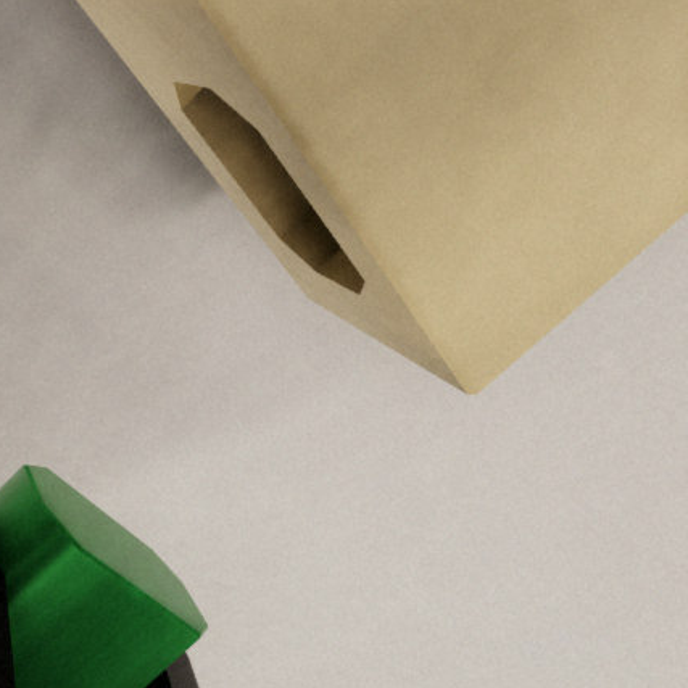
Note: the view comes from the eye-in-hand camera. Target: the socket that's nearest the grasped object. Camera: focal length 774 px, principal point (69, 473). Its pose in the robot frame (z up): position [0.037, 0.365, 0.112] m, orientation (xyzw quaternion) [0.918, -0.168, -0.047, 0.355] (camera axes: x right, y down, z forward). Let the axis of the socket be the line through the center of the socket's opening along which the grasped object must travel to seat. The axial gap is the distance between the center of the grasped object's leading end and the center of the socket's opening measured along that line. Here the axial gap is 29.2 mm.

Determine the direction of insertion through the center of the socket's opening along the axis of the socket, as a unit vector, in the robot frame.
[0.89, 0.36, -0.29]
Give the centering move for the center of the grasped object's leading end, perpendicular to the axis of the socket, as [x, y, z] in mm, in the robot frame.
[-6.2, 1.8, -17.1]
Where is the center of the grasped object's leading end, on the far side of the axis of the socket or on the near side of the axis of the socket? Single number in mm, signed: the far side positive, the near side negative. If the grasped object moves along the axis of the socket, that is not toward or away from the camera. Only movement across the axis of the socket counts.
-12.9
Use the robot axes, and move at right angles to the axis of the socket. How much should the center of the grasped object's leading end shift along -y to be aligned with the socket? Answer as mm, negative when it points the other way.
-1.8
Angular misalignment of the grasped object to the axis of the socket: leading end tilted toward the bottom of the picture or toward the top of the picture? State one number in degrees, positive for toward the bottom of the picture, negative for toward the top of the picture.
-1
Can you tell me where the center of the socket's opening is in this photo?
(270, 192)
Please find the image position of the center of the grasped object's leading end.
(122, 547)
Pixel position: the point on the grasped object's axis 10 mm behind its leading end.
(36, 629)
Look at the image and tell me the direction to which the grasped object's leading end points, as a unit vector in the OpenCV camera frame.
[0.69, -0.69, -0.20]
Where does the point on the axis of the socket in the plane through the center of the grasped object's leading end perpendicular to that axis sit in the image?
(40, 421)
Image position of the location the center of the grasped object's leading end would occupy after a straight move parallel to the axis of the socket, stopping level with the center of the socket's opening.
(412, 279)
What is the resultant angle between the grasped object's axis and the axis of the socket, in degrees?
1 degree
